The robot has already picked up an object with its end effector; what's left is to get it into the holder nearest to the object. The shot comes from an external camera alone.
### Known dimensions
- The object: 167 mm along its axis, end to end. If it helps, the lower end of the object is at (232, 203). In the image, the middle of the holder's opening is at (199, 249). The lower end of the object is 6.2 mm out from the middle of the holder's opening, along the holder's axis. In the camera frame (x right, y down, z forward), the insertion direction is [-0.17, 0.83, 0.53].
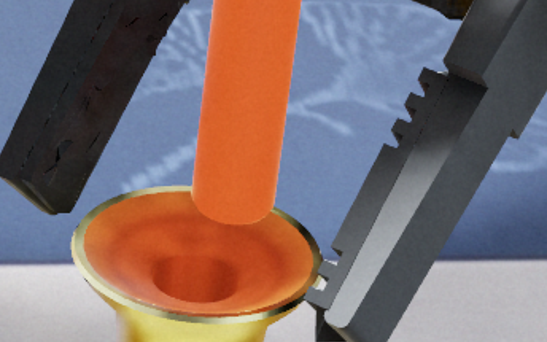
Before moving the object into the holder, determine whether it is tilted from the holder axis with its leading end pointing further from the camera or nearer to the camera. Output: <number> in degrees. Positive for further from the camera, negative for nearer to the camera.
3
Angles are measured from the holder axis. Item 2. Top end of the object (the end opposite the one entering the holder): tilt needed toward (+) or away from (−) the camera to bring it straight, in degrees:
-3°
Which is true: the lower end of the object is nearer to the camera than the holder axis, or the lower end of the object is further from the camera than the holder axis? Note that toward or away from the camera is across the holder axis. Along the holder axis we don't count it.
further
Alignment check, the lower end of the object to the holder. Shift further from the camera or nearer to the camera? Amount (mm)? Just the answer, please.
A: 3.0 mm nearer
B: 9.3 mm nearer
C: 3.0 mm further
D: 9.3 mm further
A
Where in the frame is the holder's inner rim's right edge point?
(309, 261)
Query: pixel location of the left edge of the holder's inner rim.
(88, 236)
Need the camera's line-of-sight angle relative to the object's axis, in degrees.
56°
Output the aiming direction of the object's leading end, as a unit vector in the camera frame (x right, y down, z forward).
[-0.18, 0.79, 0.58]
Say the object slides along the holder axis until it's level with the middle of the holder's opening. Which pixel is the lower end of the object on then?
(227, 240)
